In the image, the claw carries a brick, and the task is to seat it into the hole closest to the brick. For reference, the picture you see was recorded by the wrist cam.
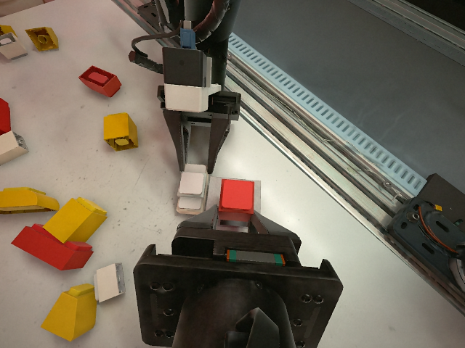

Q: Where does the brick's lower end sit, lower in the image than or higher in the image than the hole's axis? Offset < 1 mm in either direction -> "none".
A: Higher

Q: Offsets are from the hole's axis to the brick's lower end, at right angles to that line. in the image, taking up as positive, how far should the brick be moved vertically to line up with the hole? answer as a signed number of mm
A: -3.1 mm

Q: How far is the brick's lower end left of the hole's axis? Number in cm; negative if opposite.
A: 0.14

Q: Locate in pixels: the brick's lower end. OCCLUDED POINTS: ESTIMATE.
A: (234, 206)

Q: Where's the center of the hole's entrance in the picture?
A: (234, 211)

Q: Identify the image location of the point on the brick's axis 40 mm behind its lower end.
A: (237, 195)

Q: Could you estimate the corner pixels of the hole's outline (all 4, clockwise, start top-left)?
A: (222, 196), (249, 199), (248, 227), (219, 224)

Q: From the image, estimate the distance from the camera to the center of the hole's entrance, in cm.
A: 22.3 cm

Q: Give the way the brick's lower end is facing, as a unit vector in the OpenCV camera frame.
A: [-0.06, 0.42, 0.91]

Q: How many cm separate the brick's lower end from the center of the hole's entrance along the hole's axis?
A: Can't tell exactly from nearly end-on: probably 0.00 to 1.90 cm. A look from the side would help.

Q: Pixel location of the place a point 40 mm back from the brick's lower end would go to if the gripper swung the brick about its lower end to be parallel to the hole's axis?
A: (237, 196)

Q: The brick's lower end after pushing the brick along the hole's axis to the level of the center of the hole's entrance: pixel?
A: (233, 208)
